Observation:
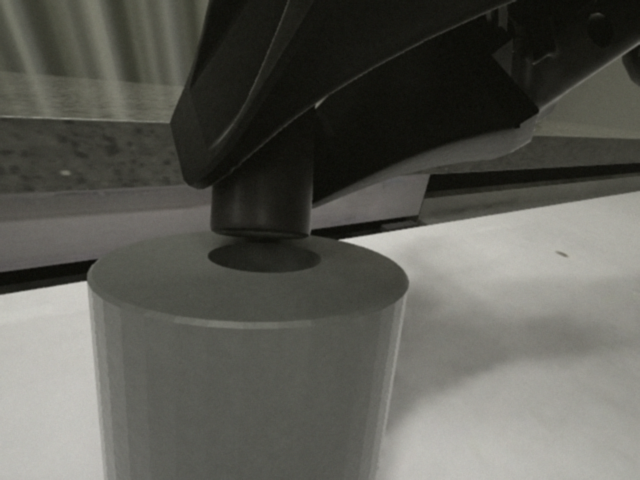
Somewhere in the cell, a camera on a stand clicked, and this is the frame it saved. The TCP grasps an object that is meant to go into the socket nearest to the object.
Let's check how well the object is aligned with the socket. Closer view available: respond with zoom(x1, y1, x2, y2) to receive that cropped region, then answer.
zoom(160, 120, 390, 350)
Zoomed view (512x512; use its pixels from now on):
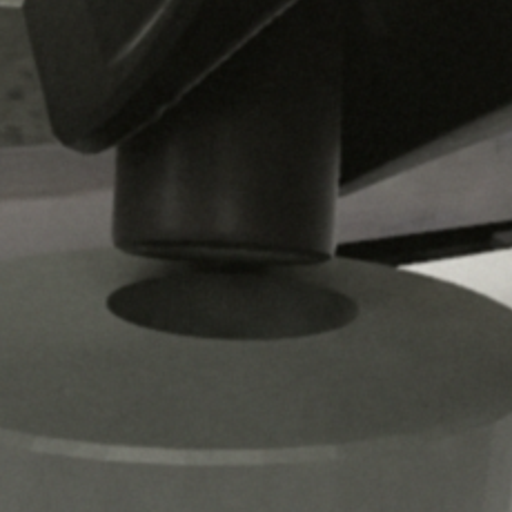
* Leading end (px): (226, 258)
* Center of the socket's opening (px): (237, 300)
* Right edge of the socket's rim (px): (357, 304)
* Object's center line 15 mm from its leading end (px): (232, 143)
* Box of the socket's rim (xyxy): [106, 273, 358, 340]
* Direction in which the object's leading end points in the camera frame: [-0.04, 1.00, -0.07]
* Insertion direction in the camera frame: [-0.09, 0.98, 0.20]
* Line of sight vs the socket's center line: 75°
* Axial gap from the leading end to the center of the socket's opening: 3.4 mm
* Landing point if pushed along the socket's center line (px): (225, 284)
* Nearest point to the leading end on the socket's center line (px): (239, 272)
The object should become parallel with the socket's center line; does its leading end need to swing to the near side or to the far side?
Far side
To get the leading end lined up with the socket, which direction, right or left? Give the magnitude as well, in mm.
1.6 mm right
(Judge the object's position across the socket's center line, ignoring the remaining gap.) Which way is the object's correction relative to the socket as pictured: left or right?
Right
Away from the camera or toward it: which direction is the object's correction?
Toward the camera.
